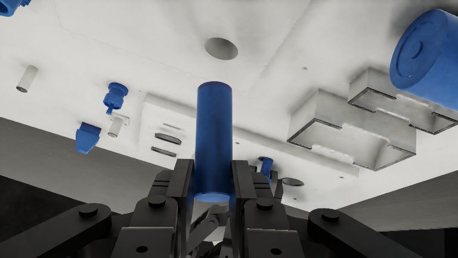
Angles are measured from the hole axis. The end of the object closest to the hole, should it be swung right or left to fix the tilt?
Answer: It should be swung right.
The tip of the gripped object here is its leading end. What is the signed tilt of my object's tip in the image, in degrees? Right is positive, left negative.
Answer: -13°
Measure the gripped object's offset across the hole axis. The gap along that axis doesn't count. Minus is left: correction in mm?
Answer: -2.5 mm
